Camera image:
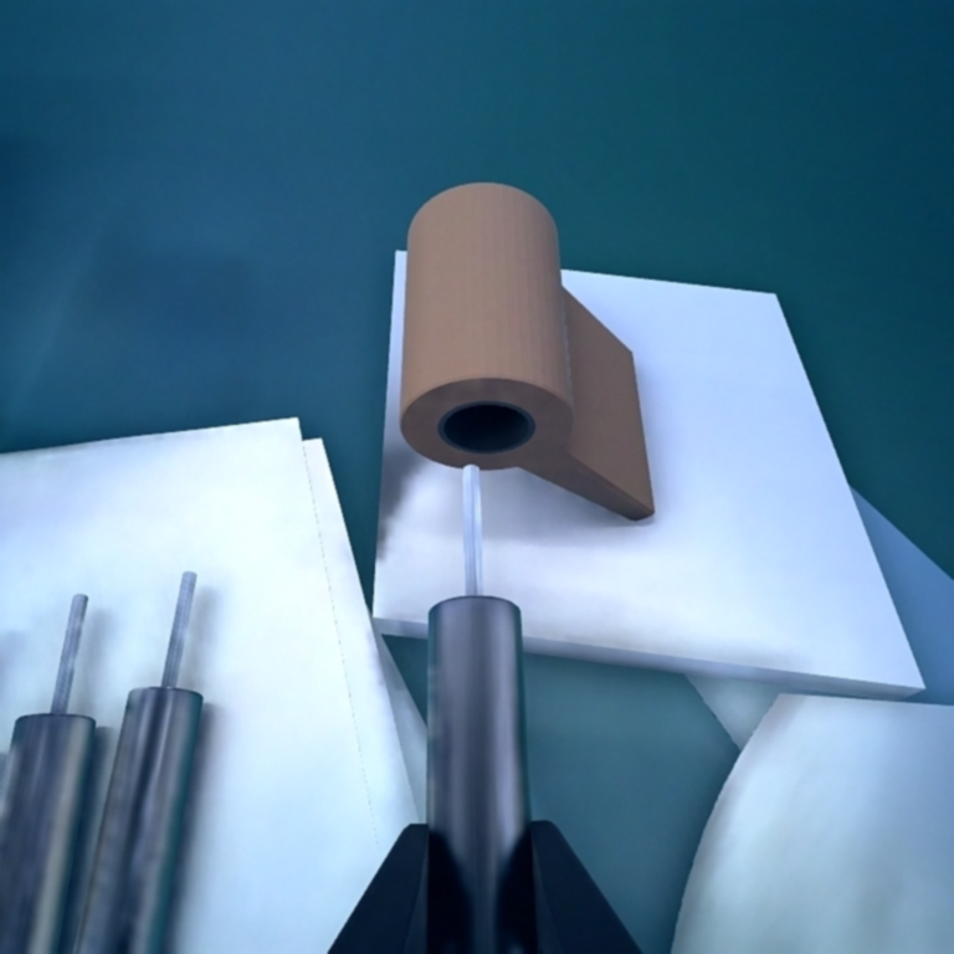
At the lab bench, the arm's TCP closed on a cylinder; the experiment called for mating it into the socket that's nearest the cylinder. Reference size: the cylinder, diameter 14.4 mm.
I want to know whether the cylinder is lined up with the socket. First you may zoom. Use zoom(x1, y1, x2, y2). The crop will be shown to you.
zoom(210, 200, 790, 780)
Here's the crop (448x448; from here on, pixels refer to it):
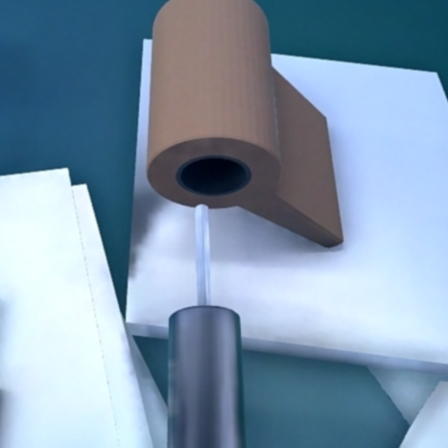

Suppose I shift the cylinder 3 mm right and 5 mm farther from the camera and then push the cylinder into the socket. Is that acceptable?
Not yet. Tilt the cylinder's tail end 2° farther from the camera, pivoting on its leading end. Then make that move, and push it straight in.

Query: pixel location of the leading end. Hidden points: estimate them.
[201, 206]

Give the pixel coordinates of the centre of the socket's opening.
[213, 176]

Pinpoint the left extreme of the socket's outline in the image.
[180, 177]

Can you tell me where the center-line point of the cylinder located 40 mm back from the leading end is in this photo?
[205, 385]

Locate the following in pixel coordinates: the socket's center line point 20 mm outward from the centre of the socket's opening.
[215, 251]

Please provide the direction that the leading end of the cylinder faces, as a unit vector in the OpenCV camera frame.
[-0.02, -0.86, 0.51]

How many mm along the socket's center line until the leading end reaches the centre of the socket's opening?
11 mm

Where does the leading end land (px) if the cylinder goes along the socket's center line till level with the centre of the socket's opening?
[201, 165]

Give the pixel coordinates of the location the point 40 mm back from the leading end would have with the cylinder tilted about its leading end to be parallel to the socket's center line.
[203, 386]
